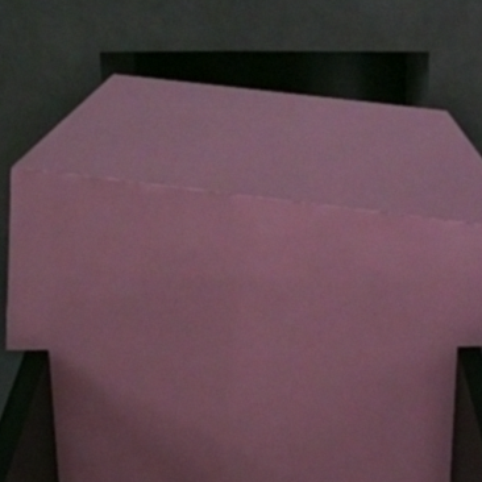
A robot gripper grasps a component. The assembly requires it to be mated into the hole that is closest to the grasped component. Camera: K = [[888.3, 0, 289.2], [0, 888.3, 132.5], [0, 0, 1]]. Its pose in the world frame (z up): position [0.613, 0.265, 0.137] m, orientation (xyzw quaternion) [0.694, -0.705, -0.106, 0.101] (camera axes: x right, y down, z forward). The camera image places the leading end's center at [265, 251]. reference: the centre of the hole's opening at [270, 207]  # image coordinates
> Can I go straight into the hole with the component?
Not yet. Twist the component 7.3° anticlockwise, as seen from its rear end. Shift the component 2 mm toward the viewer. Then guide it straight in.
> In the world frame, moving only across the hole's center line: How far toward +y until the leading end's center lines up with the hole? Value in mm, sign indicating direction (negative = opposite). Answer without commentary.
0
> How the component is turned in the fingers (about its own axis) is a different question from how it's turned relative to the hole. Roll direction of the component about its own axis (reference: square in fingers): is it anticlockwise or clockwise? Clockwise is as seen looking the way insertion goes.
Clockwise
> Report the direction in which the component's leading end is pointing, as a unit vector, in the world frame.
[-0.03, 0.02, -1.00]
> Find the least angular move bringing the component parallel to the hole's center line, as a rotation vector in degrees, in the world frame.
[-1, -2, 0]
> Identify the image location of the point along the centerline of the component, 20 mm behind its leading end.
[262, 341]
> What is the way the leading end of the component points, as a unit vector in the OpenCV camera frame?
[-0.01, -0.26, 0.97]
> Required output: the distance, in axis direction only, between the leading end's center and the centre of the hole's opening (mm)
9
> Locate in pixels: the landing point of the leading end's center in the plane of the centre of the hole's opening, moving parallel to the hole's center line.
[268, 220]
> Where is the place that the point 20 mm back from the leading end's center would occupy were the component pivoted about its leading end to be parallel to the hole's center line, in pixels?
[258, 347]
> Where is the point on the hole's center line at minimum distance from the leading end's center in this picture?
[268, 237]
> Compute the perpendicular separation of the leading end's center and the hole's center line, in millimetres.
2
